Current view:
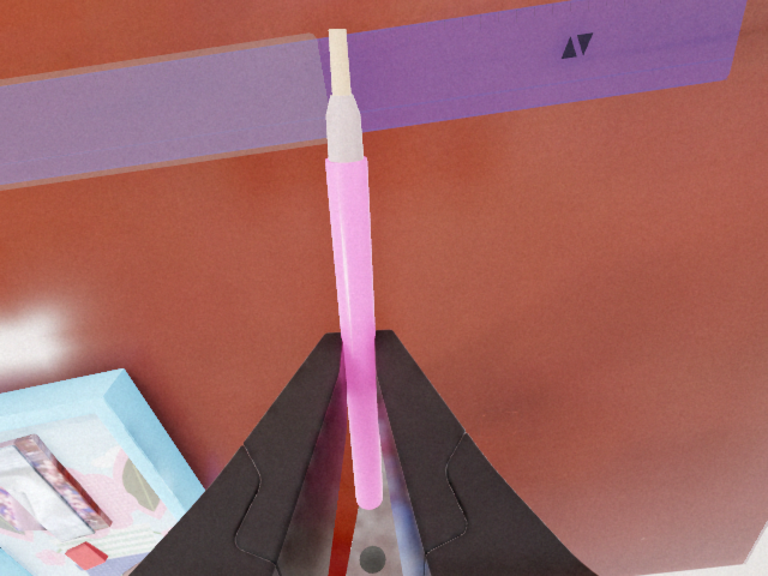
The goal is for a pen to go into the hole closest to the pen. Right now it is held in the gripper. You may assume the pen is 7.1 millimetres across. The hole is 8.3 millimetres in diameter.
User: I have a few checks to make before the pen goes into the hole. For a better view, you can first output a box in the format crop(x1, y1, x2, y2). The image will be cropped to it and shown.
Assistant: crop(290, 386, 480, 576)
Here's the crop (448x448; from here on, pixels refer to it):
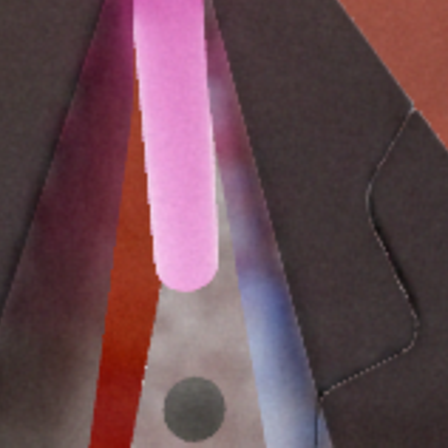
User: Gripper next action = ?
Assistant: Move the pen 3 mm away from the camera. Then push it straight in.
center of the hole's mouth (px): [194, 408]
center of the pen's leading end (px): [186, 261]
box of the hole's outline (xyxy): [163, 376, 225, 442]
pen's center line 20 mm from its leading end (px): [178, 137]
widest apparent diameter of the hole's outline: 66 px
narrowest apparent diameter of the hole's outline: 62 px
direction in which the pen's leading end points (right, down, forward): [0.03, 0.88, 0.47]
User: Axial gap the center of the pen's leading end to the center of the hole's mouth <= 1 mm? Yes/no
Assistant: no
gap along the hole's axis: 34 mm
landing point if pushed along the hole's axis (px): [194, 429]
